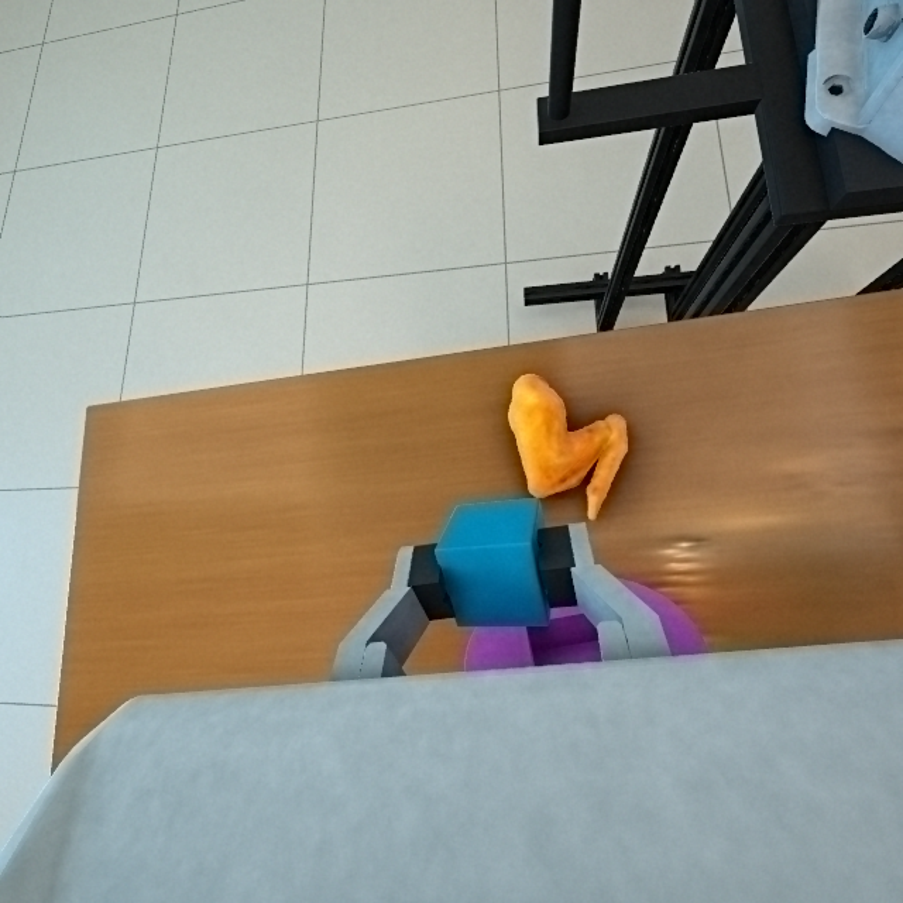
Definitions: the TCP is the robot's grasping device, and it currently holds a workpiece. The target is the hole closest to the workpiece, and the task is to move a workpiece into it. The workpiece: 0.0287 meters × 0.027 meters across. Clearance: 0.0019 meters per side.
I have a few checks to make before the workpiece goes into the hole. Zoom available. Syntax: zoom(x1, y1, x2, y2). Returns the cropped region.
zoom(410, 420, 750, 760)
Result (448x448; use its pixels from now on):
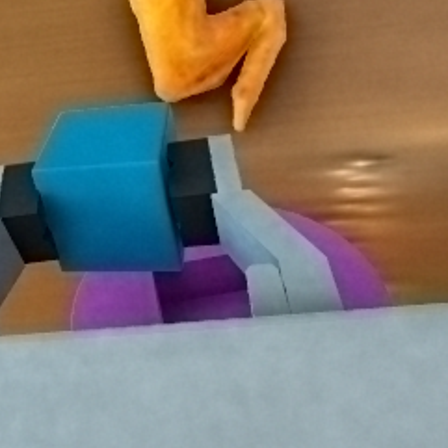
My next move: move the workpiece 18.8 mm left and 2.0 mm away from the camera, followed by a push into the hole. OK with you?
No. That move goes the wrong way. Twist the workpiece 13° counterclockwise, as seen from its rear end. Shift the workpiece 18.8 mm right and 2.0 mm away from the camera. Then guide it straight in.
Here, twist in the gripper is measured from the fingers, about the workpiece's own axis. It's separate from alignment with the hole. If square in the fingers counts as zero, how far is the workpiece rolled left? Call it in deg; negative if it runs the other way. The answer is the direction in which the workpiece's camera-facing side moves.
7
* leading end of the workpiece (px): (128, 233)
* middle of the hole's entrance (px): (219, 298)
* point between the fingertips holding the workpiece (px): (110, 163)
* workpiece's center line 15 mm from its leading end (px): (115, 182)
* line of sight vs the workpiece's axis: 52°
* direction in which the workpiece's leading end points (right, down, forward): [0.24, 0.91, 0.32]
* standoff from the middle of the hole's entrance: 26.9 mm
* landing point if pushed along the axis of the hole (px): (149, 316)
